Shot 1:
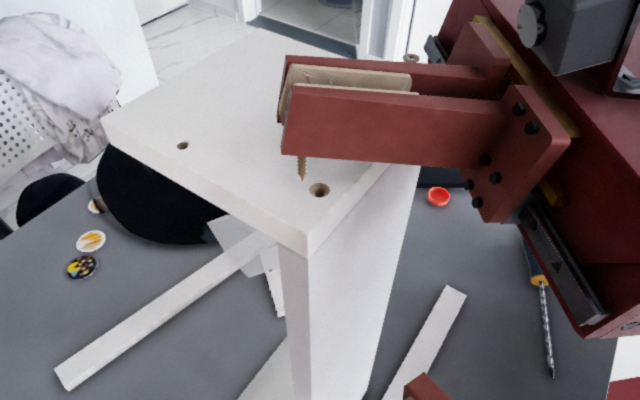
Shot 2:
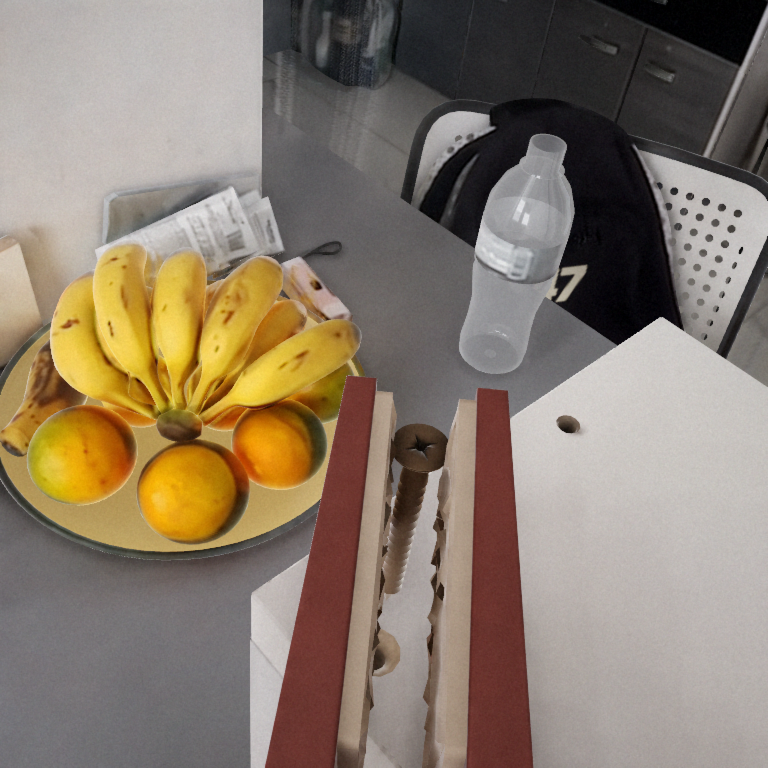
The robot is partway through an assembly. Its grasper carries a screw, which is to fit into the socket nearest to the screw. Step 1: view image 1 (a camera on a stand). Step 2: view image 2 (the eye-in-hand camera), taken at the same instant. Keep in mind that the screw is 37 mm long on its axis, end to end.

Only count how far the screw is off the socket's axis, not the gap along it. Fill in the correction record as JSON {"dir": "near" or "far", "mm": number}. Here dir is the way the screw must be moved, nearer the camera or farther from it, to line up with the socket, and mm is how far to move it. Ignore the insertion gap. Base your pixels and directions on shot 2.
{"dir": "near", "mm": 6.2}
